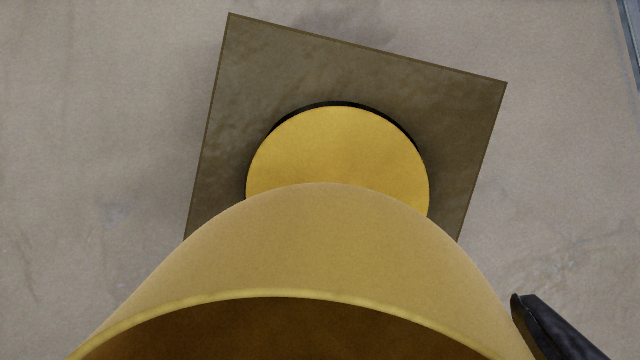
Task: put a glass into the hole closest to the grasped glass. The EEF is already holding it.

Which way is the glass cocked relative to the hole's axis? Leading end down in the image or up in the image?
up
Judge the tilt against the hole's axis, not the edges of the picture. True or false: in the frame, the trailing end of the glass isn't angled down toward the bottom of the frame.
False
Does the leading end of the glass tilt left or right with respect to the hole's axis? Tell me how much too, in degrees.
left, 1°
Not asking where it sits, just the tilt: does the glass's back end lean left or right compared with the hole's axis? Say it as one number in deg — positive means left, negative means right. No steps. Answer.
-1
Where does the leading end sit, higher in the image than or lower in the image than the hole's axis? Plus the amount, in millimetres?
0 mm
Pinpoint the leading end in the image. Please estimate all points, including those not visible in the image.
[336, 196]
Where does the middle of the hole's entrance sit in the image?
[336, 194]
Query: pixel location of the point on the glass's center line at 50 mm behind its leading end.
[333, 241]
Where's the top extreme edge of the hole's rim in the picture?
[336, 100]
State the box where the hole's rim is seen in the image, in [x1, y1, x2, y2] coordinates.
[243, 100, 430, 282]
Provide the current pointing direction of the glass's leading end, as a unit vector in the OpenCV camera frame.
[0.05, -0.27, 0.96]
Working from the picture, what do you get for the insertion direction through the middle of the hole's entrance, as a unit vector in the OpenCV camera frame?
[0.07, -0.21, 0.97]
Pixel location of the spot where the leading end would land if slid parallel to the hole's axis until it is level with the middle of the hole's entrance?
[337, 193]
